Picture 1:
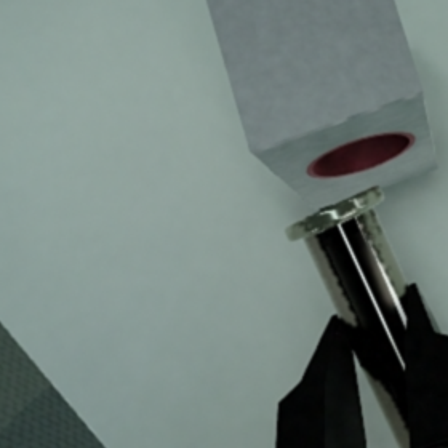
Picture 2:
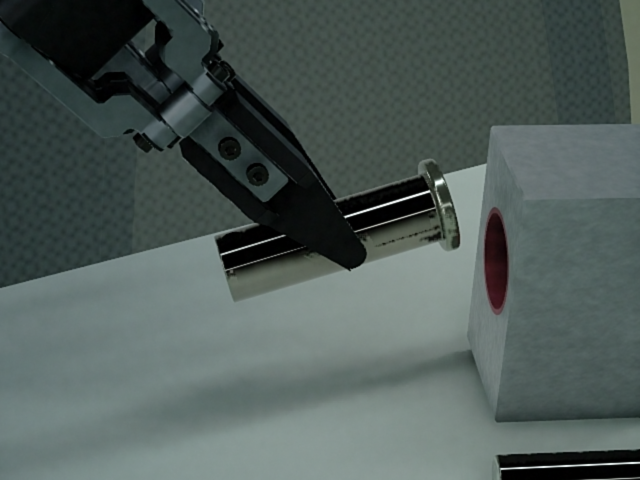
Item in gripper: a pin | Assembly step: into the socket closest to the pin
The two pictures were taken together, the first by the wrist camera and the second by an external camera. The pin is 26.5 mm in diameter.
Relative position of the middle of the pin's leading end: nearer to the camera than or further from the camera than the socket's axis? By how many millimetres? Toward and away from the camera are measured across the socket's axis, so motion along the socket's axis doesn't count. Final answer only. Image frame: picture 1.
nearer, 12.2 mm

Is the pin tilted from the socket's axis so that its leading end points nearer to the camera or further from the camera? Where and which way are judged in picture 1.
nearer

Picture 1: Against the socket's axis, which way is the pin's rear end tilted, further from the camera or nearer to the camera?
further

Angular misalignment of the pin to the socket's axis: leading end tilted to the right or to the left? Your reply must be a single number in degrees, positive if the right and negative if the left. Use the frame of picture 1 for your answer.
-7

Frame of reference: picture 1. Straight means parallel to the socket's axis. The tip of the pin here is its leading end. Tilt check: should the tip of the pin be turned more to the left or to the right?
right
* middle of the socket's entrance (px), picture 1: (360,156)
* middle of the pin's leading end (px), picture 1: (330,206)
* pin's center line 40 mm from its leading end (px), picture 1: (394,349)
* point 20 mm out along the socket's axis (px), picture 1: (382,226)
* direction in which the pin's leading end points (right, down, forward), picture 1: [-0.41, -0.90, -0.12]
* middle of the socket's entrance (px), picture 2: (495,261)
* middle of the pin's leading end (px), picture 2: (445,203)
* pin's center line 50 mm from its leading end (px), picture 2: (274,254)
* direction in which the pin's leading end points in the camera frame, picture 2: [0.96, -0.29, 0.06]
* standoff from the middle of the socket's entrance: 13.5 mm
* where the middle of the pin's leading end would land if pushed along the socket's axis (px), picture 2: (493,202)
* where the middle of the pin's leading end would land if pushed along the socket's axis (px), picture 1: (315,156)
